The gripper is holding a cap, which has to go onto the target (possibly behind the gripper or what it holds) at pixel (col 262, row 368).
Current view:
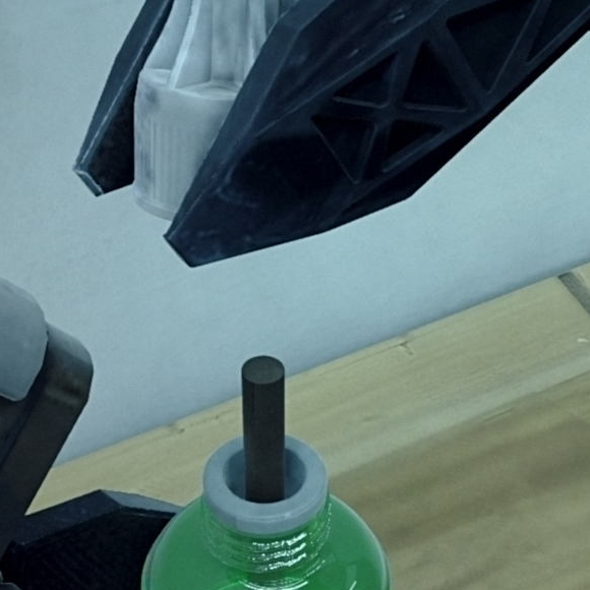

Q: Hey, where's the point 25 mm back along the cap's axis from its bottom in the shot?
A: (238, 16)
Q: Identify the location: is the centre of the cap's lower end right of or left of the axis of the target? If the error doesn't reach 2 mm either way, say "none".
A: Left
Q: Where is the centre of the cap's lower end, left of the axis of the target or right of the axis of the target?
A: Left
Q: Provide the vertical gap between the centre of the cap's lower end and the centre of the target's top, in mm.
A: 34.3 mm
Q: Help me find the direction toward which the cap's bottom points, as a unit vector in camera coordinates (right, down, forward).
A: [-0.04, 0.91, 0.41]
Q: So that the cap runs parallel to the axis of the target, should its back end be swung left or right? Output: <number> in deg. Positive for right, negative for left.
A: -4
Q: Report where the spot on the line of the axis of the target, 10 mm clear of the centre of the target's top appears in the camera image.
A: (261, 318)
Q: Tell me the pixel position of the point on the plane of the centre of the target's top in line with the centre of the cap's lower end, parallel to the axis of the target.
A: (240, 382)
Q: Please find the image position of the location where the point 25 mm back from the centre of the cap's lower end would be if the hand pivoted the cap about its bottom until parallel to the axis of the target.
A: (226, 33)
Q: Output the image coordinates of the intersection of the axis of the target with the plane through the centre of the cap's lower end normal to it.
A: (258, 184)
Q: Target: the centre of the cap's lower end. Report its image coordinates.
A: (233, 197)
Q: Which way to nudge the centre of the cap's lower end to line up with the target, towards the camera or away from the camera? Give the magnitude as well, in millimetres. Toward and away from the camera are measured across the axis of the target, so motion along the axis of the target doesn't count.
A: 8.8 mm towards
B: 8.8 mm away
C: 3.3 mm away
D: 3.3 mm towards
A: C
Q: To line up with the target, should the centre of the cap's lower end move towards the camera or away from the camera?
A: Away
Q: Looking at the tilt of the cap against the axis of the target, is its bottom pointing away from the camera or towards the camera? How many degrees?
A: Towards, 16 degrees
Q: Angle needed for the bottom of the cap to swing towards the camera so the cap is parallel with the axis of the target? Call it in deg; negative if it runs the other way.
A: -16
